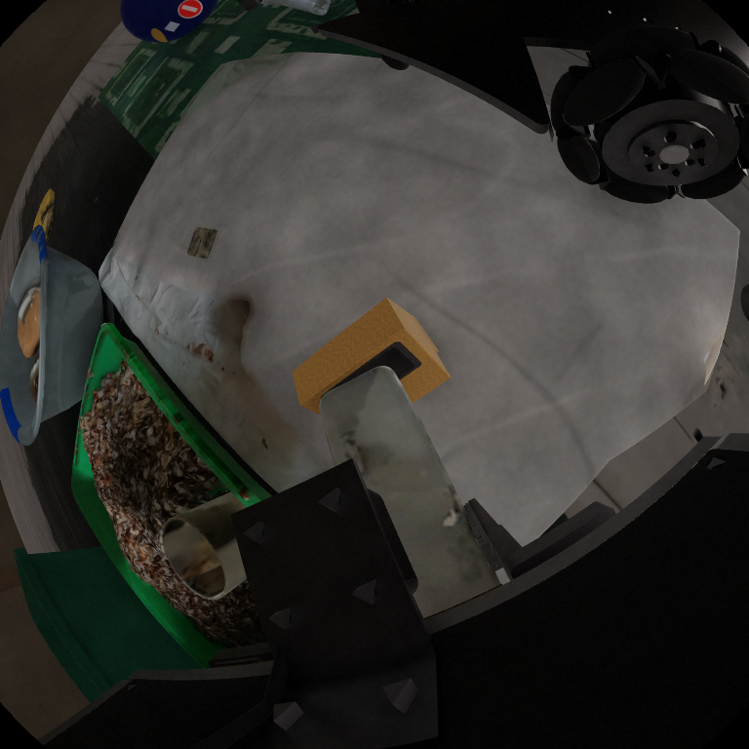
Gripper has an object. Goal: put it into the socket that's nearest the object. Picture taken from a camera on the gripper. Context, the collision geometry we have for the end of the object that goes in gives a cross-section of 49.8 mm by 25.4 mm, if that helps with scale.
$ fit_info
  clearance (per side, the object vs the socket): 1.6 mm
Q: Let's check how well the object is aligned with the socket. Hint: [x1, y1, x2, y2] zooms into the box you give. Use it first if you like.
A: [170, 280, 570, 680]
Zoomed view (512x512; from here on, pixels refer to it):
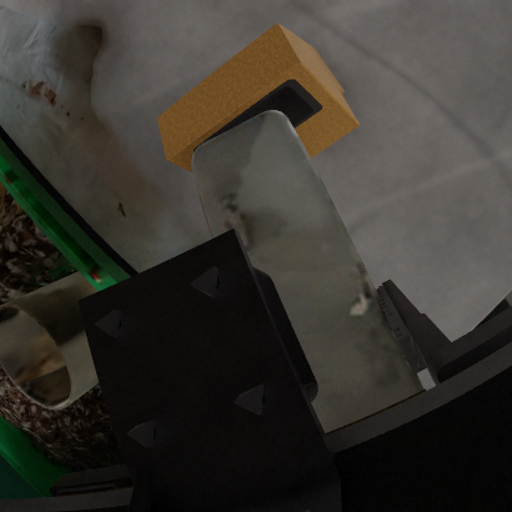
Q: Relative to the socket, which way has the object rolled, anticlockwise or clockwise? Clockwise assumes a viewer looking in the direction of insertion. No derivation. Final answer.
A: Clockwise
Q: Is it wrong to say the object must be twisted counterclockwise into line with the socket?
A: No
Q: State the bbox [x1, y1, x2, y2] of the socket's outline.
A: [199, 84, 315, 167]
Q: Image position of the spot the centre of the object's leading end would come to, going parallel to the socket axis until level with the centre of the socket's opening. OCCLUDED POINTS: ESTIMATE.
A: (239, 133)
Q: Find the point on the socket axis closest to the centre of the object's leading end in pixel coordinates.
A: (260, 135)
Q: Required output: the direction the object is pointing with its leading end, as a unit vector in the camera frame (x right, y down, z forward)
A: [-0.33, -0.72, 0.62]
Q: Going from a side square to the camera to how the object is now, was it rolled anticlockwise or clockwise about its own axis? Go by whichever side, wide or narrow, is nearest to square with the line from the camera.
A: Anticlockwise
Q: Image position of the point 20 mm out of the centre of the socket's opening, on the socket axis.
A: (271, 161)
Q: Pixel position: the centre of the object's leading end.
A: (241, 139)
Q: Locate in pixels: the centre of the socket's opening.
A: (258, 129)
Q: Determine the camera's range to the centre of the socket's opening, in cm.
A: 21.4 cm
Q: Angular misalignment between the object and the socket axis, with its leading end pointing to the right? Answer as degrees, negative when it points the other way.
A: -1.0
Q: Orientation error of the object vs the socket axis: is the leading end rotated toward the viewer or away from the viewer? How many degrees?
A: 0.5 deg away
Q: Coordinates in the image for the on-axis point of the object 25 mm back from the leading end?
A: (258, 181)
